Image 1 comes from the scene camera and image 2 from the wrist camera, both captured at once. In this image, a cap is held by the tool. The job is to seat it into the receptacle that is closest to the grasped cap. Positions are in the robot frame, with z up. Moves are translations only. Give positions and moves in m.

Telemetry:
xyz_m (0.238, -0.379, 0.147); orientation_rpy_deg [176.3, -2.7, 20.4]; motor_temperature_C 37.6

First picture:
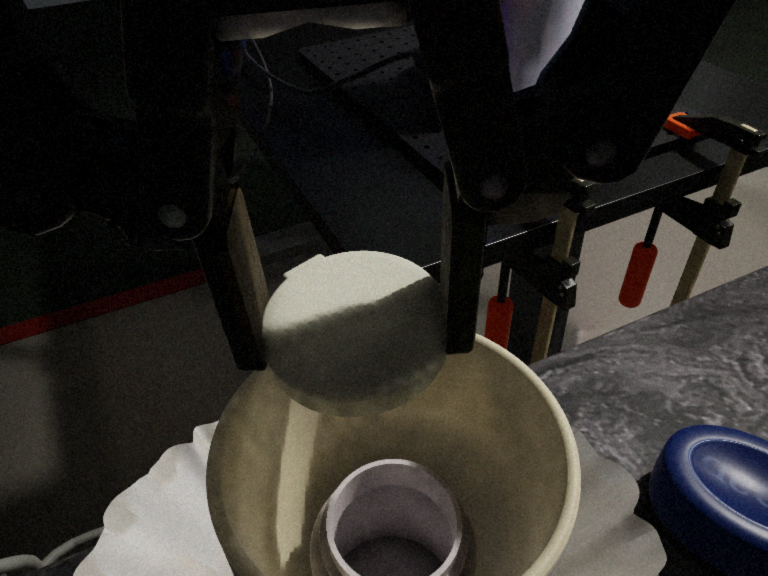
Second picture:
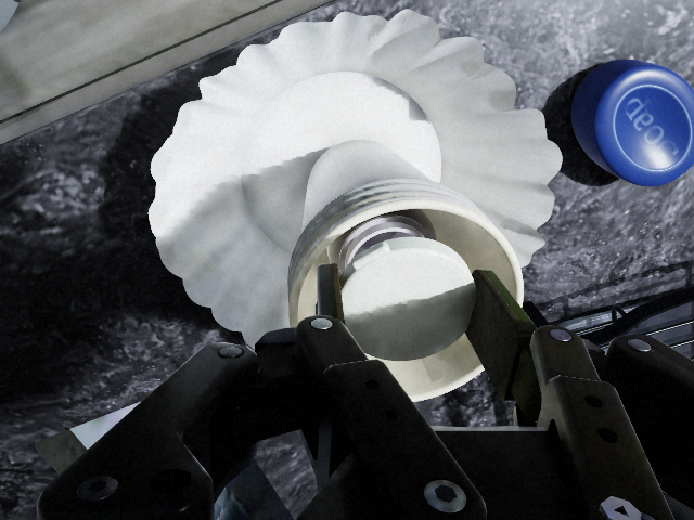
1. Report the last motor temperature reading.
37.6 C

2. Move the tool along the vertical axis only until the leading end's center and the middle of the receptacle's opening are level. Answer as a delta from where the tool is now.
(0.000, 0.000, -0.018)
